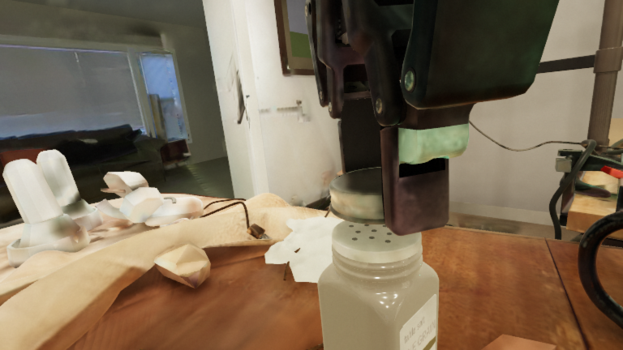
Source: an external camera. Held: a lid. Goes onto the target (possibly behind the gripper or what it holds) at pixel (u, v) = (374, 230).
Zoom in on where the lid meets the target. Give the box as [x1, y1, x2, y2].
[260, 120, 480, 340]
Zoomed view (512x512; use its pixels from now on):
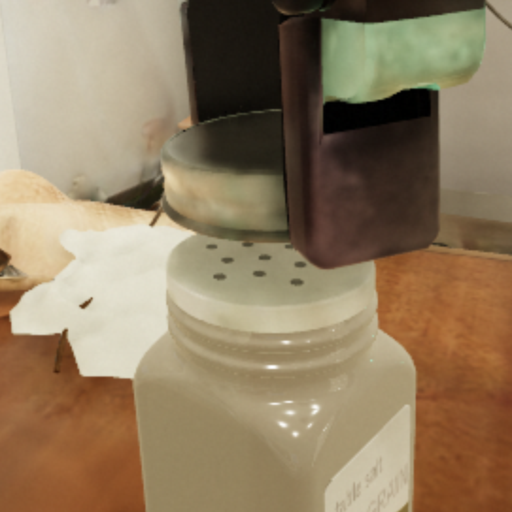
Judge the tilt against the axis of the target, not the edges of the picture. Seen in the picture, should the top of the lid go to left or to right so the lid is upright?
right
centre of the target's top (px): (266, 256)
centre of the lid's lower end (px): (280, 194)
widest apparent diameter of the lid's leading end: 249 px
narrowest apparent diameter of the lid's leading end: 88 px
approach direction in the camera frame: [0.09, 0.97, 0.23]
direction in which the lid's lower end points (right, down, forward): [0.13, 0.96, 0.25]
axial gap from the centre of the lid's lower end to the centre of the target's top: 0.0126 m
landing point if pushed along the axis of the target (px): (283, 256)
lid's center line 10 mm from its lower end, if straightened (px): (278, 142)
